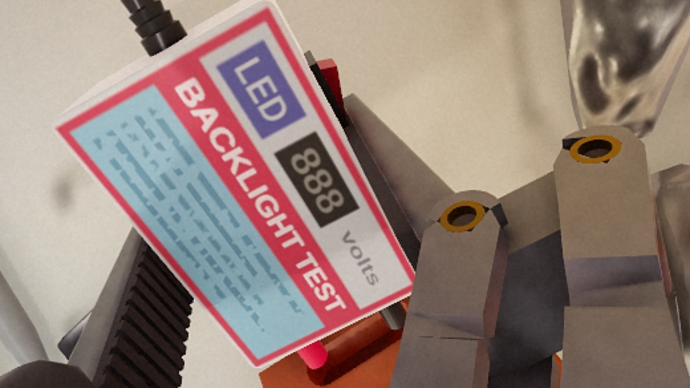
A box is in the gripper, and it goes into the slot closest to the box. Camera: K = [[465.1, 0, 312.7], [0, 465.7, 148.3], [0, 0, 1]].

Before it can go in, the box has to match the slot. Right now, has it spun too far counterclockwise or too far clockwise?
clockwise
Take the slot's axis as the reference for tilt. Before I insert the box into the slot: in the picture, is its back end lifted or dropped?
Lifted
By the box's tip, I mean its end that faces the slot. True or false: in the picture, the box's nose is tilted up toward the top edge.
False
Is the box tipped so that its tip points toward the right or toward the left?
Its tip points toward the right.
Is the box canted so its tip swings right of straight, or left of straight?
Right
